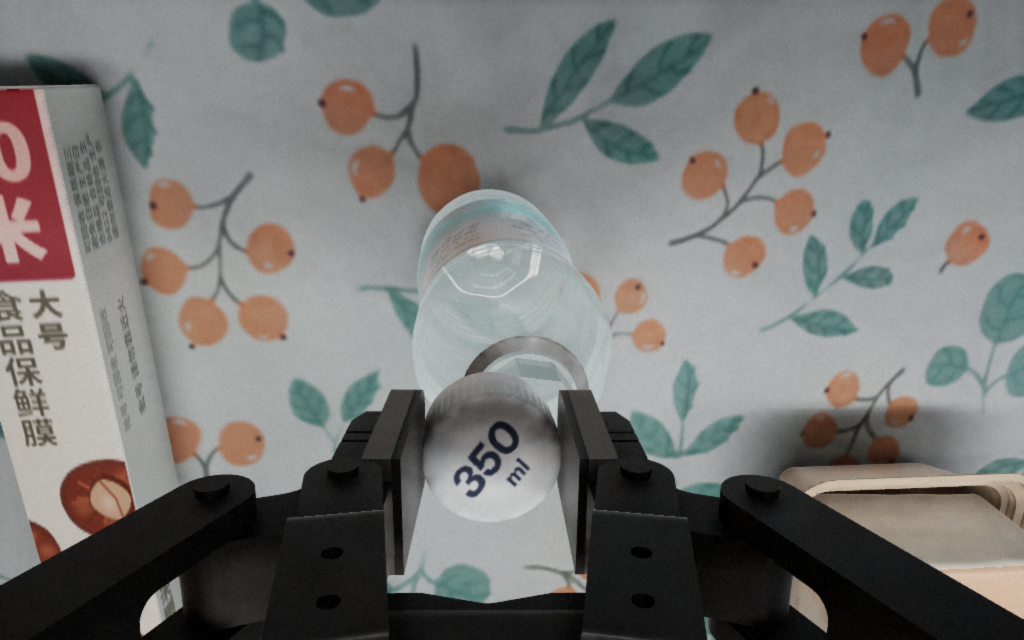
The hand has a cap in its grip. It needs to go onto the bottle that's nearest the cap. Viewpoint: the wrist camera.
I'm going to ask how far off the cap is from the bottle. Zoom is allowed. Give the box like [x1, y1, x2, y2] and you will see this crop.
[360, 260, 640, 540]
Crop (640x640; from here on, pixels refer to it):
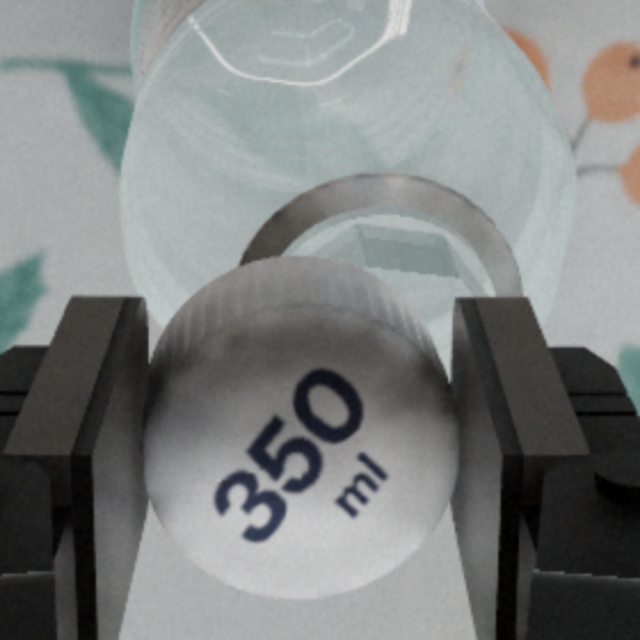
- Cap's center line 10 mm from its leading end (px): [300, 439]

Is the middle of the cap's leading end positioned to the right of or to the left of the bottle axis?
Left

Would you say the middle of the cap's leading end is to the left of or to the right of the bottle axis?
Left
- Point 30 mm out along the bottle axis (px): [432, 543]
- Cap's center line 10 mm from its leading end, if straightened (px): [301, 447]

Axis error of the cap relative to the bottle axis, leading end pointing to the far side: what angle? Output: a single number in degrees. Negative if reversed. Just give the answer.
5
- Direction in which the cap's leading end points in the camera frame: [-0.09, -0.25, 0.96]
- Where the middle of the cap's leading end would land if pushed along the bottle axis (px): [293, 387]
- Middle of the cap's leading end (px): [294, 396]
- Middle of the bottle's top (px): [392, 375]
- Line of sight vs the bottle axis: 28°
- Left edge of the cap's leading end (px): [147, 424]
